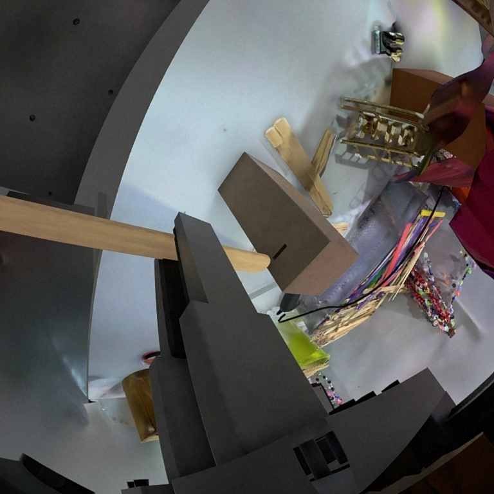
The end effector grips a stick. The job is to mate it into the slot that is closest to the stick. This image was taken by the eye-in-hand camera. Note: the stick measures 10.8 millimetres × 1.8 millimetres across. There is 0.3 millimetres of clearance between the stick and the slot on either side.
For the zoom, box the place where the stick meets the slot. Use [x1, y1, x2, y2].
[190, 210, 320, 340]
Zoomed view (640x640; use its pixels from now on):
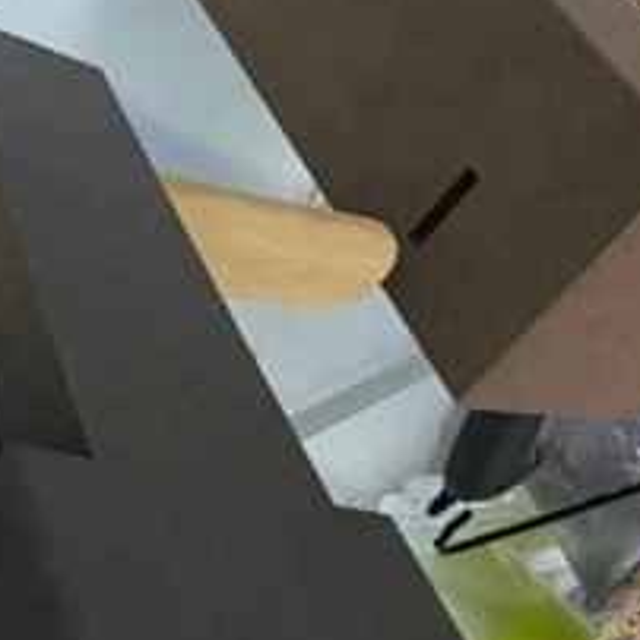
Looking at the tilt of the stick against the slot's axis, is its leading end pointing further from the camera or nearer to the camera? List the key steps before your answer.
Leading end at (381, 271)
20 mm back along its center line: (239, 247)
If it were straight, that would be at (237, 241)
The difference has a component of 4.2 px nearer to the camera
At about 7.42 px/mm, that's 4.2 / 7.42 = 0.6 mm
Its rear end leans asin(0.6 / 20) = 2° that way, so its leading end points further from the camera
Answer: Further
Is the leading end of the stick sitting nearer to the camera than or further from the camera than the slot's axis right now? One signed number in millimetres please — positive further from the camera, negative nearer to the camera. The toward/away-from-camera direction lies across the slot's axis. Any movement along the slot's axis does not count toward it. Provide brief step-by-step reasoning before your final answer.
Leading end at (381, 271), slot at (442, 208)
Gap along the axis ≈ 15.8 mm
Pushed straight in, it lands at (474, 291)
Its miss has a component of 50.6 px nearer to the camera
Scale that way ≈ 6.93 px/mm
Offset = 50.6 / 6.93 = 7.3 mm
Answer: -7.3
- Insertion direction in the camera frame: [0.71, 0.19, 0.68]
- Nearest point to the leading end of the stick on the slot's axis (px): (351, 182)
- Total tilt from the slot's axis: 2°
